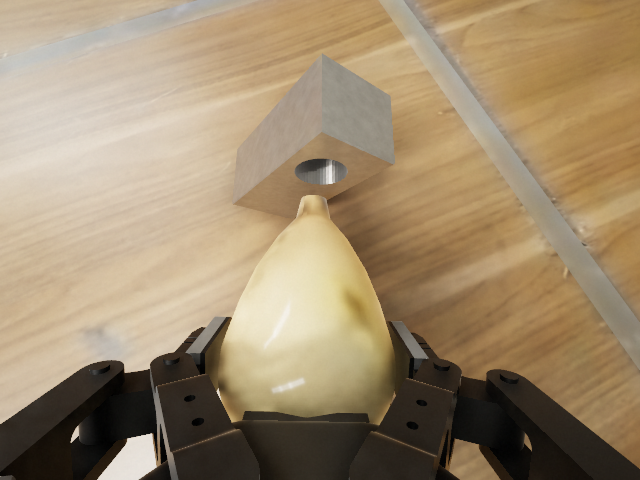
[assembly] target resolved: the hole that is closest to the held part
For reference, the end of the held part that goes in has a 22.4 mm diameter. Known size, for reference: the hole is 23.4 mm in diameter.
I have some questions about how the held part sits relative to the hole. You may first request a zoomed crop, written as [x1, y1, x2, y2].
[160, 70, 430, 340]
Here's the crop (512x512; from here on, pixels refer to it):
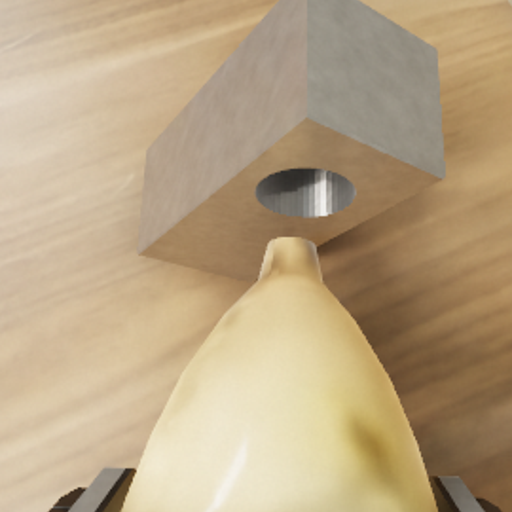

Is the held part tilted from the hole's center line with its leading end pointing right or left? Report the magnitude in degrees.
1° right

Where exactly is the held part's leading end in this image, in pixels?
(292, 243)

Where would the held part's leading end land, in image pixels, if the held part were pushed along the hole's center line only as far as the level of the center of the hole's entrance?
(292, 218)

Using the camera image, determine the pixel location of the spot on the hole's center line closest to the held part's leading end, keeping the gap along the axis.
(305, 221)

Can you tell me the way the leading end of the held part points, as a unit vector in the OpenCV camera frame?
[0.03, -0.96, 0.29]

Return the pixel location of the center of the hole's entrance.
(305, 194)

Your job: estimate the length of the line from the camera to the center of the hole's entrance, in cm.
14.7 cm

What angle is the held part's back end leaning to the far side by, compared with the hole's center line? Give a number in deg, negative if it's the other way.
0

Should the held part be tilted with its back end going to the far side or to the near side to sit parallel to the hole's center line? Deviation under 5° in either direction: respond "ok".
ok

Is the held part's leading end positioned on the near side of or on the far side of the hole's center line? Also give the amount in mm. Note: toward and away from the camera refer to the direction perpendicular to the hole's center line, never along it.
12.4 mm to the far side

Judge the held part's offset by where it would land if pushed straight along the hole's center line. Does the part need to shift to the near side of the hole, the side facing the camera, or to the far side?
near

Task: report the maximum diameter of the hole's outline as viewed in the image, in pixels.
101

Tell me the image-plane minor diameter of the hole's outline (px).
49
